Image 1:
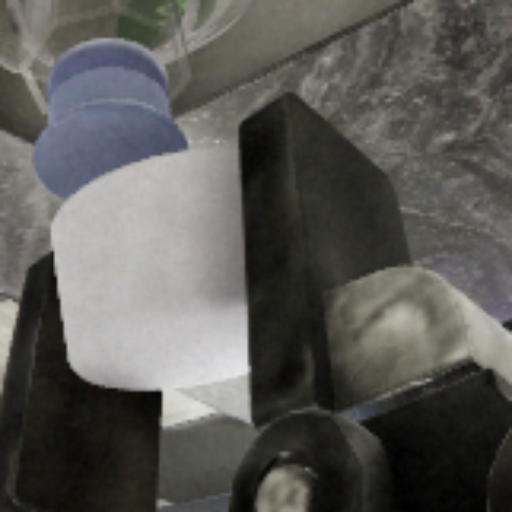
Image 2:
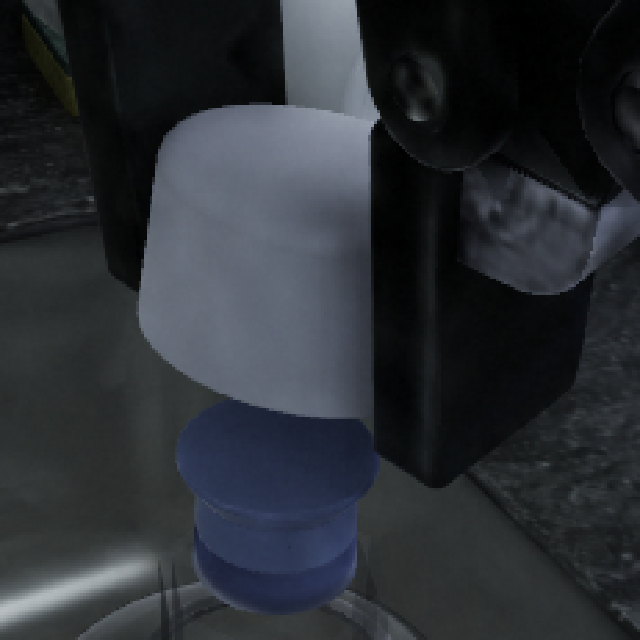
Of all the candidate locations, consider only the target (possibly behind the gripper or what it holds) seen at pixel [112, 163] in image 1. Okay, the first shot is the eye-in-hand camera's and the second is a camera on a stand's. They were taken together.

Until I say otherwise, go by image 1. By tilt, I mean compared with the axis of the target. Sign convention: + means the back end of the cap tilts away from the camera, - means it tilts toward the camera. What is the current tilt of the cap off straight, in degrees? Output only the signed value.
+8
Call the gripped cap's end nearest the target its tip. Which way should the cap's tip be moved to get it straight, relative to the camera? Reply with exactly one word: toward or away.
away
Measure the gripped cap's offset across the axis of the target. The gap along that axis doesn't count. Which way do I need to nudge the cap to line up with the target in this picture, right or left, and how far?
Left, 8 mm
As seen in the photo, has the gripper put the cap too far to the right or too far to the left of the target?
It has put it too far to the right.
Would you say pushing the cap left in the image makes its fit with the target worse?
No
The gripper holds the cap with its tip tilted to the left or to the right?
The tip is tilted to the left.
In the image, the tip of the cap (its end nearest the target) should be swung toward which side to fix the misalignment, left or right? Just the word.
right
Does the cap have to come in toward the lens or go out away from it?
in
